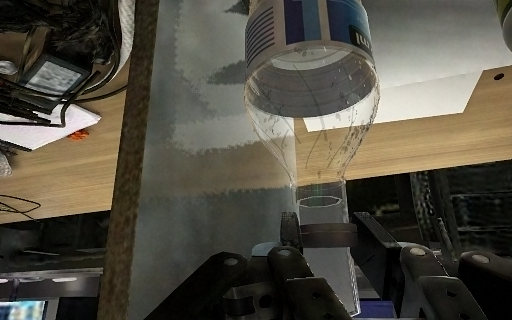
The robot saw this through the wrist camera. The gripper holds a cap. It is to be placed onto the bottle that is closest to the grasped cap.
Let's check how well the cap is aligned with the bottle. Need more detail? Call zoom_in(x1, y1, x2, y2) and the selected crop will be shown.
zoom_in(250, 150, 370, 270)
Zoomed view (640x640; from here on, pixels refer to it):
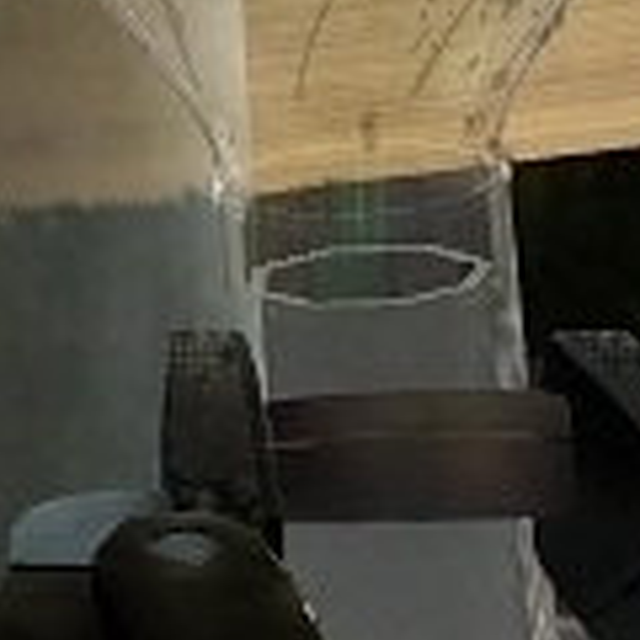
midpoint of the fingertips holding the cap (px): (389, 430)
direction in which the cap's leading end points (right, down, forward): [-0.02, -0.97, 0.25]
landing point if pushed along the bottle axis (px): (396, 287)
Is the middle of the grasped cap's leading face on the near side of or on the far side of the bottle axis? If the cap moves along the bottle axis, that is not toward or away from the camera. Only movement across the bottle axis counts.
far side
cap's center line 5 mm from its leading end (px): (410, 463)
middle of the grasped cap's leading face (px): (406, 402)
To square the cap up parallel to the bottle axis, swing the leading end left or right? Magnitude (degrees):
left, 1°
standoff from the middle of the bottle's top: 10.0 mm
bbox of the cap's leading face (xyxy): [250, 389, 568, 414]
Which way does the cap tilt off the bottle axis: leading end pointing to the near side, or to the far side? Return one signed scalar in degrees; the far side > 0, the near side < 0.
-6
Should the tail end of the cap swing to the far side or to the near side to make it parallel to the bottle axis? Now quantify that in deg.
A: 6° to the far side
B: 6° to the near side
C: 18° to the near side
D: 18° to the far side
B
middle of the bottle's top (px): (366, 278)
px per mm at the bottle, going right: 12.0
